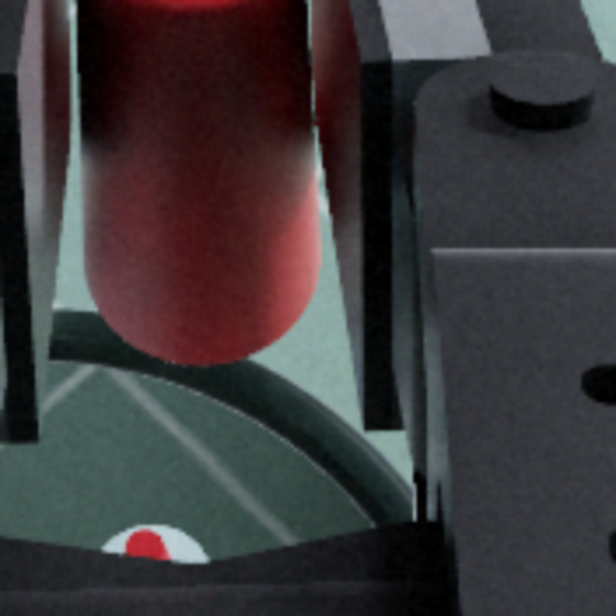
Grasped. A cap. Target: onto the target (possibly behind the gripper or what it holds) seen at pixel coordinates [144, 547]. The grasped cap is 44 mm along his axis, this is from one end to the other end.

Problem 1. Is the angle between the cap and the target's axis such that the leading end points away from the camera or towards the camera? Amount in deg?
Away, 4°
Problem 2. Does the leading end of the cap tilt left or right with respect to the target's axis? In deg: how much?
Left, 1°
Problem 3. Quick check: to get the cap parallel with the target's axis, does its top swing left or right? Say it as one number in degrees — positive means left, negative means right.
1
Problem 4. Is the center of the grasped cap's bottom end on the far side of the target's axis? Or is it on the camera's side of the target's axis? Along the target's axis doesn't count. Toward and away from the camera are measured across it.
Far side
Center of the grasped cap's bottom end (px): [202, 255]
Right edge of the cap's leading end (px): [319, 241]
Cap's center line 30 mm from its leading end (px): [192, 39]
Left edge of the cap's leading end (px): [83, 269]
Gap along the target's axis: 24 mm
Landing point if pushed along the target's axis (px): [216, 409]
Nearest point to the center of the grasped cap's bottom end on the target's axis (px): [122, 402]
